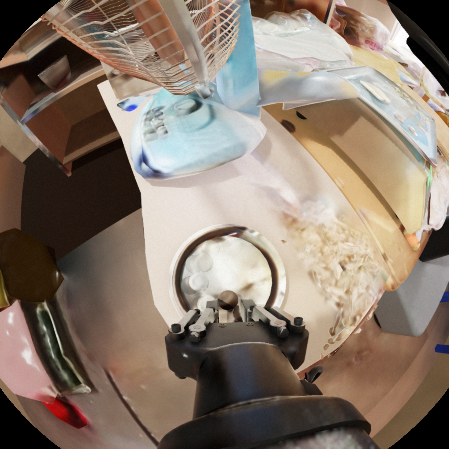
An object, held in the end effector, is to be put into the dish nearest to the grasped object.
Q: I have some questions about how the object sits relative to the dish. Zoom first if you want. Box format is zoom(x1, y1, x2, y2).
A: zoom(110, 170, 380, 440)
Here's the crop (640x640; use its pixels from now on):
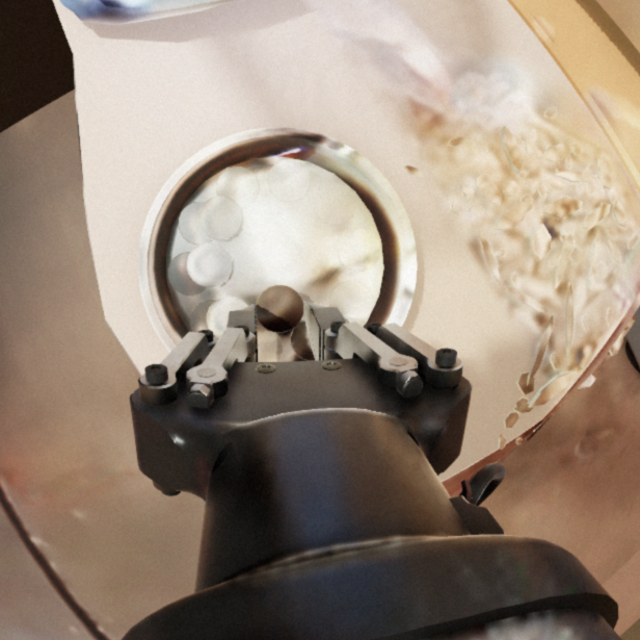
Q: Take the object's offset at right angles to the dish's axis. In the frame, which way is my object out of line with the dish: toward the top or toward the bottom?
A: bottom
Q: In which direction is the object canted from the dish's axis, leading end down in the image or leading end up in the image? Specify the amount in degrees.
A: Hard to tell from this view: probably between 63° up and 0°. A closer look or another angle would help.
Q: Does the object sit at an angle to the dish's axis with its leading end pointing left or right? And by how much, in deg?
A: Can't tell exactly from this view: somewhere between 40° left and 22° right. A closer look or another angle would help.
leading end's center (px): (279, 308)
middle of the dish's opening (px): (277, 263)
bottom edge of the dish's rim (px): (277, 393)
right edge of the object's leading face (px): (304, 308)
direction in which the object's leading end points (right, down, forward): [-0.04, 0.19, 0.98]
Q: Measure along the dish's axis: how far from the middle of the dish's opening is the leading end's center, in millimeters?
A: Hard to tell when looking along the axis: about 0 to 22 mm. A side view would settle it.
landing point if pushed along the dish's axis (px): (279, 308)
